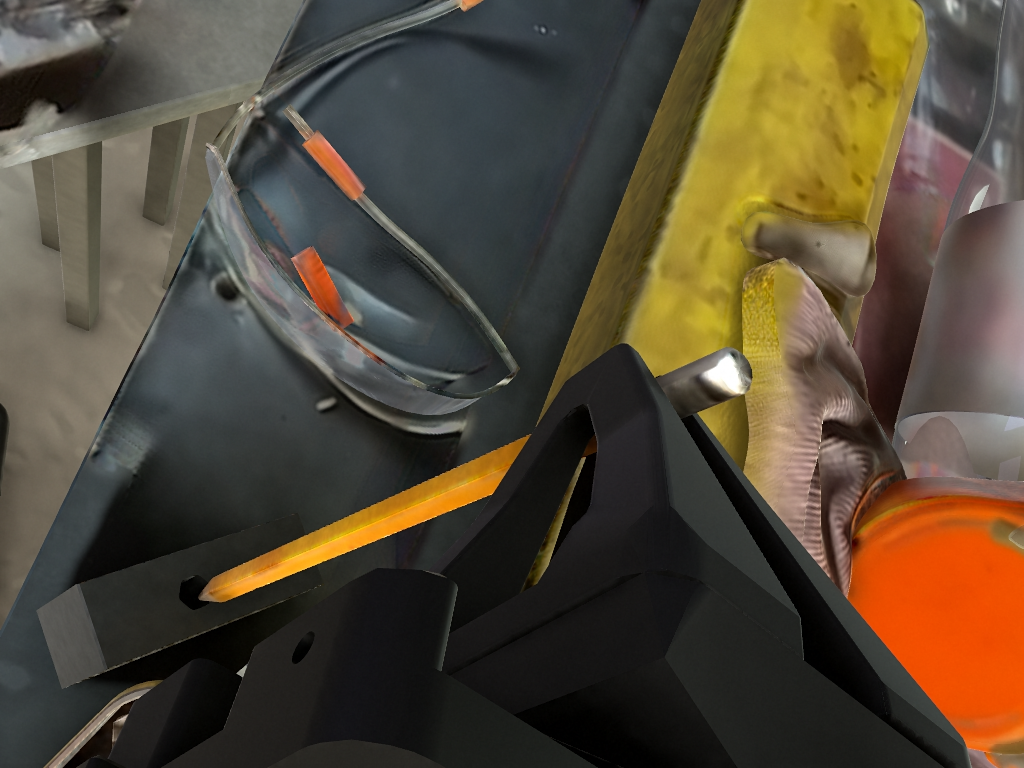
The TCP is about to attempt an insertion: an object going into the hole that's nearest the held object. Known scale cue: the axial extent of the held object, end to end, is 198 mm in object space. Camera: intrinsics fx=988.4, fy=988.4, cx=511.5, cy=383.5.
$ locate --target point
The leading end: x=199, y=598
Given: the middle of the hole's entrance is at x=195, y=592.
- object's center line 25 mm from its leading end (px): x=235, y=582
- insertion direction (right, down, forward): [-0.62, 0.35, 0.70]
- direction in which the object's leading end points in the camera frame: [-0.62, 0.32, 0.71]
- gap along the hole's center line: 1.8 mm
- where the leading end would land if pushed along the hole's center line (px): x=196, y=599
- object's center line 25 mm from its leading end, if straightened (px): x=235, y=580
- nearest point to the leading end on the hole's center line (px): x=197, y=591

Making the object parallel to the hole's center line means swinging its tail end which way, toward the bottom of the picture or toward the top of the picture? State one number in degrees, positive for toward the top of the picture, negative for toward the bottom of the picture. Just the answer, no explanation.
1

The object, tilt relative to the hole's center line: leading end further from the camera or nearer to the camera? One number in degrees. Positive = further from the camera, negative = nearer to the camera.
1

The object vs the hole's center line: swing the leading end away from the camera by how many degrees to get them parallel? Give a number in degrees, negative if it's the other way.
-1
